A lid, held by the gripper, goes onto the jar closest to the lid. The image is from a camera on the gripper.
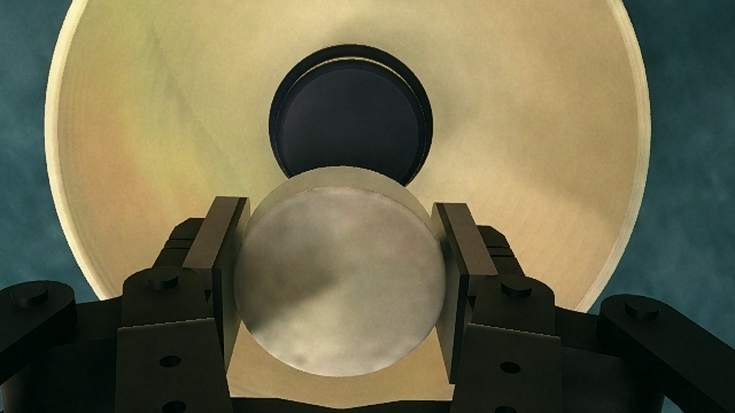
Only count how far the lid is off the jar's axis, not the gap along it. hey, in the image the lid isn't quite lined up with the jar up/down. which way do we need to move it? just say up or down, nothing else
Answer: up
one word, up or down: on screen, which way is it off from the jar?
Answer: down
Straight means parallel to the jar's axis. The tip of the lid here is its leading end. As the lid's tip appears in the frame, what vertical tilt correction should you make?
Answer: Tip tilted down
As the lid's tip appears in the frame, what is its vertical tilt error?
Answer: Tip tilted up
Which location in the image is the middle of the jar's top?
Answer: (351, 137)
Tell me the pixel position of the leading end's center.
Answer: (340, 259)
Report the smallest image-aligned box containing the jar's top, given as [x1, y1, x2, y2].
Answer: [275, 61, 425, 209]
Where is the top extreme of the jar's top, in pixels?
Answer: (350, 60)
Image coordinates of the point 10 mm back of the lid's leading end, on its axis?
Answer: (340, 281)
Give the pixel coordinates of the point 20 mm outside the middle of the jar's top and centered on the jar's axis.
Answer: (351, 154)
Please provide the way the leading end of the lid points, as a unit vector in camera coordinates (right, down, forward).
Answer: [-0.03, -0.37, 0.93]
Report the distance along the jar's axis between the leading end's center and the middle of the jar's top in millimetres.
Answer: Hard to tell when looking along the axis: roughly 20 to 38 mm. A side view would settle it.
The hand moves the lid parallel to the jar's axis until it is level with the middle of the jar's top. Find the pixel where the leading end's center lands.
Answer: (342, 226)
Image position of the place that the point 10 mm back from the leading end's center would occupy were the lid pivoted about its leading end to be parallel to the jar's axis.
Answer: (340, 276)
